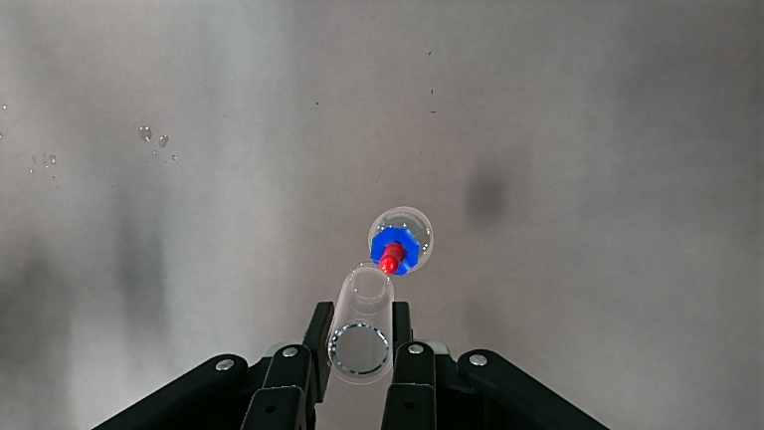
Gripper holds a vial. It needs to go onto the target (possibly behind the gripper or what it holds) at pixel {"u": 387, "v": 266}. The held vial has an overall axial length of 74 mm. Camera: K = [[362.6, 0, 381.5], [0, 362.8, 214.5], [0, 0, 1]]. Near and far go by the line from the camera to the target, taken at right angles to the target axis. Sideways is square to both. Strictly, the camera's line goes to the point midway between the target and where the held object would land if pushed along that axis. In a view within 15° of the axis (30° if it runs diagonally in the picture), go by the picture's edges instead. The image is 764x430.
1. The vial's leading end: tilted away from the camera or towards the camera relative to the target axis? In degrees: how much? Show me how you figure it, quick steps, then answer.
Leading end at (369, 277)
50 mm back along its center line: (363, 322)
If it were straight, that would be at (349, 308)
The difference has a component of 4.8 px away from the camera
At about 2.19 px/mm, that's 4.8 / 2.19 = 2.2 mm
Its tail end leans asin(2.2 / 50) = 3° that way, so its leading end points towards the camera
Answer: Towards, 3 degrees
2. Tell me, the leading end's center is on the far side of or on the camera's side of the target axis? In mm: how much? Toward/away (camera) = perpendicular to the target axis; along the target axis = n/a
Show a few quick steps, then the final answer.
Leading end at (369, 277), target at (387, 266)
Gap along the axis ≈ 24.6 mm
Pushed straight on, it lands at (376, 267)
Its miss has a component of 7.4 px away from the camera
Scale that way ≈ 1.53 px/mm
Offset = 7.4 / 1.53 = 4.8 mm
Answer: Far side, 4.8 mm
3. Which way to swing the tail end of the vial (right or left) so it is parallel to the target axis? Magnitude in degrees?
Left, 10 degrees
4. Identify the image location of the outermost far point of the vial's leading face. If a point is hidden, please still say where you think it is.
(359, 294)
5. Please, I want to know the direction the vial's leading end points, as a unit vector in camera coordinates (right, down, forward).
[0.01, -0.22, 0.98]
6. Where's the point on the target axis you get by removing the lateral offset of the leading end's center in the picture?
(382, 276)
